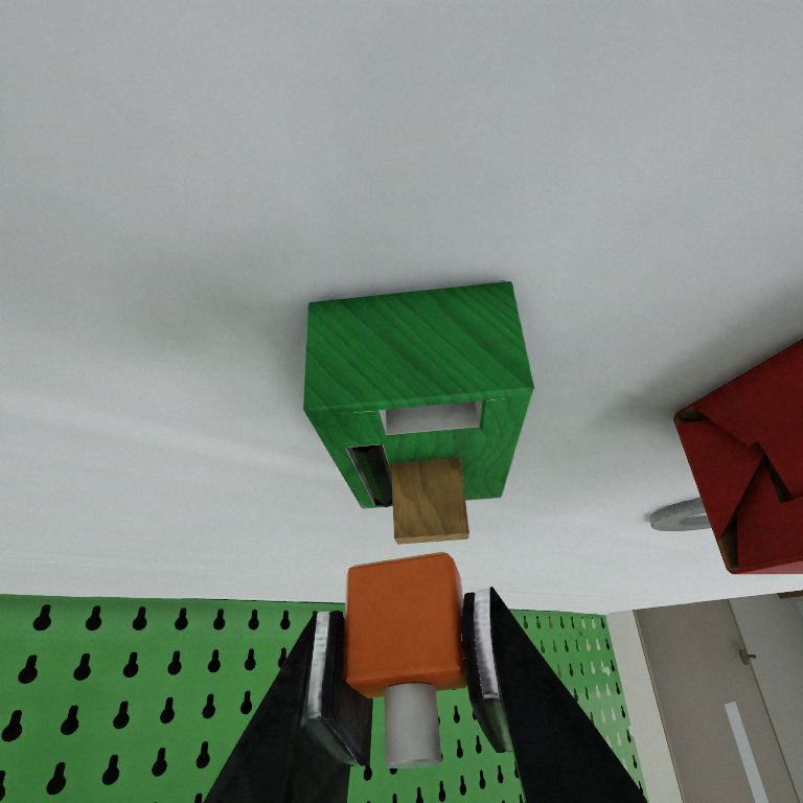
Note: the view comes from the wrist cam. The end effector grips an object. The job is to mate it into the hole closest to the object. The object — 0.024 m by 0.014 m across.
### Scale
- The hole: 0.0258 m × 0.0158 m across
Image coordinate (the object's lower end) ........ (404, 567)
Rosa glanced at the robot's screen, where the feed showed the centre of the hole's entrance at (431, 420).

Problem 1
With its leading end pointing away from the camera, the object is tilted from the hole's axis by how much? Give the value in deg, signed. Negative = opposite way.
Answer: +14
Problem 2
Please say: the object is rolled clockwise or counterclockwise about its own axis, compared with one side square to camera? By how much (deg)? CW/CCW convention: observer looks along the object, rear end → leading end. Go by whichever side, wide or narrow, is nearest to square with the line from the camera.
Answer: Counterclockwise, 13 degrees
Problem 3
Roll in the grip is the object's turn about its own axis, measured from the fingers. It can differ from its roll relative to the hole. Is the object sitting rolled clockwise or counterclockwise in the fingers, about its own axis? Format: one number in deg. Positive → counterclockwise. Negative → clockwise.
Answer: +1
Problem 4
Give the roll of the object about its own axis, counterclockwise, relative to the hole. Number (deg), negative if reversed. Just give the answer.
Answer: +8
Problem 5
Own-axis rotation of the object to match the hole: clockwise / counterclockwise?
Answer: Clockwise
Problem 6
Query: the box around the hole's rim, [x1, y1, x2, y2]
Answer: [377, 401, 484, 438]
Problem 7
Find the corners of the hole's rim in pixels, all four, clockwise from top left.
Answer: (377, 411), (484, 401), (480, 429), (385, 438)
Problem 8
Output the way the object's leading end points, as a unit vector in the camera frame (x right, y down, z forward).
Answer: [-0.04, -0.74, 0.67]
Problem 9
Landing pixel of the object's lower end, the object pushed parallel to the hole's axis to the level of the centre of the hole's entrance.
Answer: (396, 423)
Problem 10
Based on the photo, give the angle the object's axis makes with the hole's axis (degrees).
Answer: 14 degrees
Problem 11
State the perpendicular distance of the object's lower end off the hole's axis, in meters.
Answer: 0.0094 m
